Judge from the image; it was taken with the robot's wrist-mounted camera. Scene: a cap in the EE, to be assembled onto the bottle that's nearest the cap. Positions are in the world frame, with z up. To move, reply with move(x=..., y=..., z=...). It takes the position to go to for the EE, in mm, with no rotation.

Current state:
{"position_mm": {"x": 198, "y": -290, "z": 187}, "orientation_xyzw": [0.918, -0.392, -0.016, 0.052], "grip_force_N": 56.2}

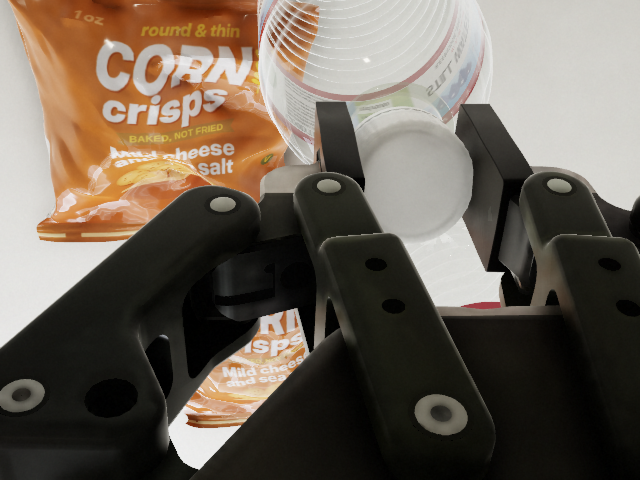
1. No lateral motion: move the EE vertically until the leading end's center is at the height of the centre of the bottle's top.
move(x=198, y=-290, z=175)
